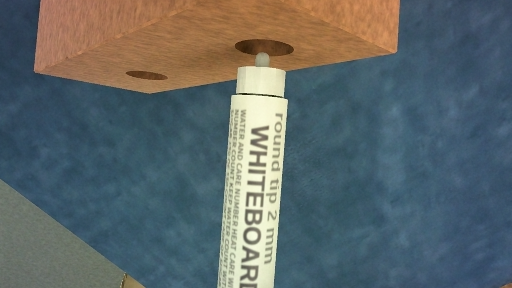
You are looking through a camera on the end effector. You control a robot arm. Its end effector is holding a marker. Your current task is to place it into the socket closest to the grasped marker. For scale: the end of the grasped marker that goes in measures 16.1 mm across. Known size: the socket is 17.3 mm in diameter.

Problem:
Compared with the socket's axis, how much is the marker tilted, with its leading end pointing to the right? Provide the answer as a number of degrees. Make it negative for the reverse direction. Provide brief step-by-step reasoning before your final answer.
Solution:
Leading end at [263, 52]
50 mm back along its center line: [250, 226]
If it were straight, that would be at [250, 229]
The difference has a component of 1.0 px to the left
At about 3.54 px/mm, that's 1.0 / 3.54 = 0.3 mm
Its back end leans asin(0.3 / 50) = 0° that way
Answer: 0
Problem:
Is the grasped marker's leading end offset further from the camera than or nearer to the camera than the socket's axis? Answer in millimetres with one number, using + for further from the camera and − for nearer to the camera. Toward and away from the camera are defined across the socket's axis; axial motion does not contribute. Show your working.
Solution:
Leading end at [263, 52], socket at [264, 48]
Gap along the axis ≈ 1.9 mm
Pushed straight in, it lands at [263, 45]
Its miss has a component of 2.9 px nearer to the camera
Scale that way ≈ 1.0 px/mm
Offset = 2.9 / 1.0 = 2.9 mm
Answer: -2.9
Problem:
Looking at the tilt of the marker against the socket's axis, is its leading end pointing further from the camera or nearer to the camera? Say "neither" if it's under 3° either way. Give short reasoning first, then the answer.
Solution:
Leading end at [263, 52]
50 mm back along its center line: [250, 226]
If it were straight, that would be at [250, 229]
The difference has a component of 2.5 px further from the camera
At about 0.56 px/mm, that's 2.5 / 0.56 = 4.5 mm
Its back end leans asin(4.5 / 50) = 5° that way, so its leading end points nearer to the camera
Answer: Nearer
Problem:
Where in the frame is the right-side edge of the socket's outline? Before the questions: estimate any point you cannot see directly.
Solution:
[293, 50]
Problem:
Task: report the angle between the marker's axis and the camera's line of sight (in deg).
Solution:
80°
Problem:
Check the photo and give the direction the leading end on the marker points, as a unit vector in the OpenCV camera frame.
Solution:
[0.07, -1.00, -0.04]
